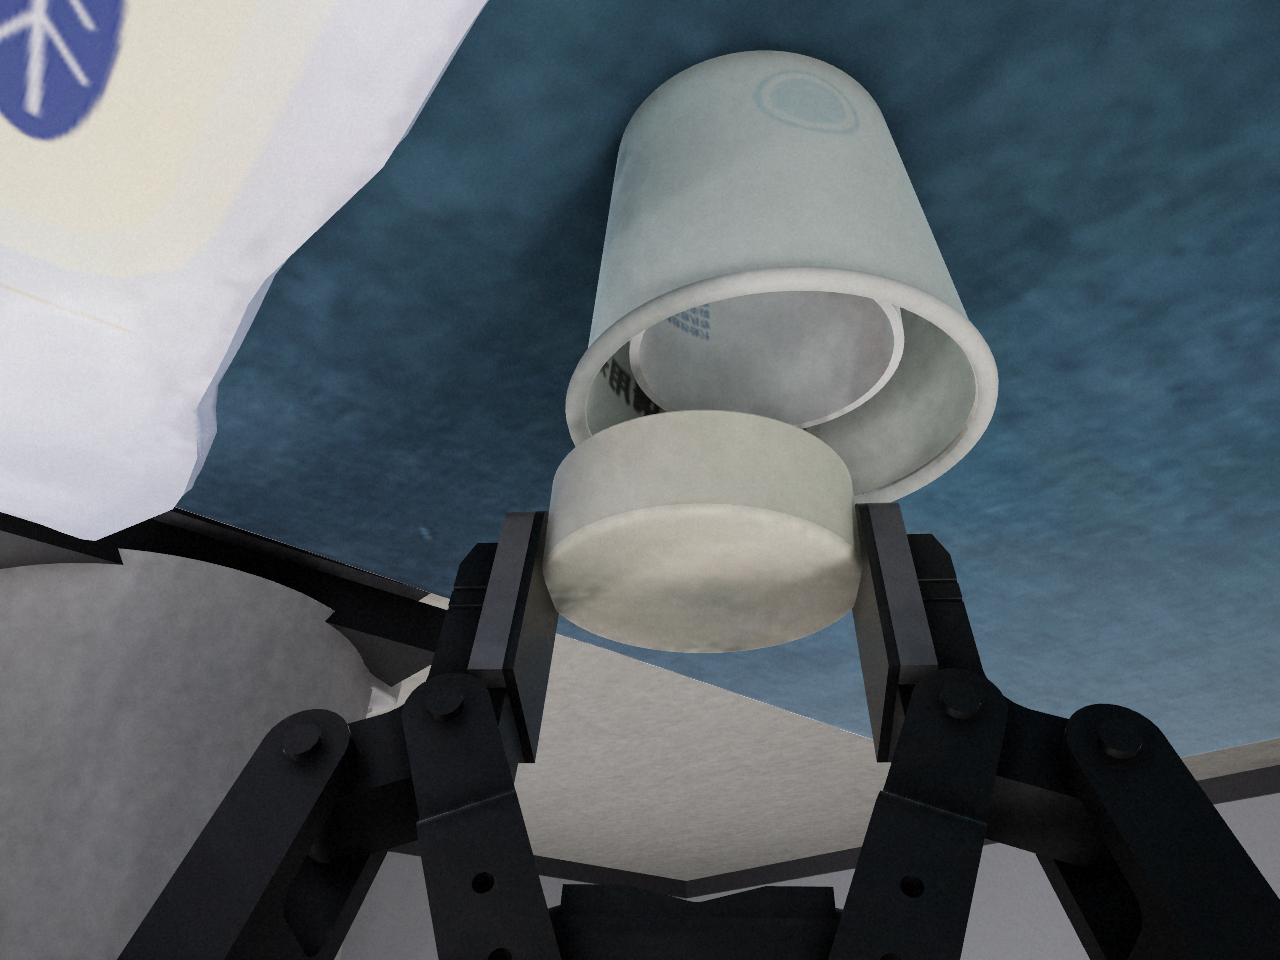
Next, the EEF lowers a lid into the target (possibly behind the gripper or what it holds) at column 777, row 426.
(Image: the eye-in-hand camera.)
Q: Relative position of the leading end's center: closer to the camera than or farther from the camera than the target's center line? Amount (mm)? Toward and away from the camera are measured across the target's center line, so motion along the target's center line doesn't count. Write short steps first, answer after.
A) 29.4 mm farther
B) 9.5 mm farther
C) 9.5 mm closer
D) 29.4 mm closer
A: Leading end at (700, 496), target at (777, 426)
Gap along the axis ≈ 7.9 mm
Pushed straight in, it lands at (700, 459)
Its miss has a component of 29.7 px farther from the camera
Scale that way ≈ 3.11 px/mm
Offset = 29.7 / 3.11 = 9.5 mm
Answer: B

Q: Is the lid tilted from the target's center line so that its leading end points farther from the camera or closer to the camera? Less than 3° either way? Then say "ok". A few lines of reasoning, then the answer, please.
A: If it were straight, the lid would be seen about 59° from end-on
It's seen about 59° from end-on
Its tail end leans 59 - 59 = 0°
Answer: ok
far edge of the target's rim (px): (775, 521)
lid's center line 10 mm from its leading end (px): (701, 545)
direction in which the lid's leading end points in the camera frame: [0.03, -0.85, 0.53]
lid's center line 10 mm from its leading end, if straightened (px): (701, 545)
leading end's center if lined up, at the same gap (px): (780, 464)
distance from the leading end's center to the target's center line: 16.9 mm
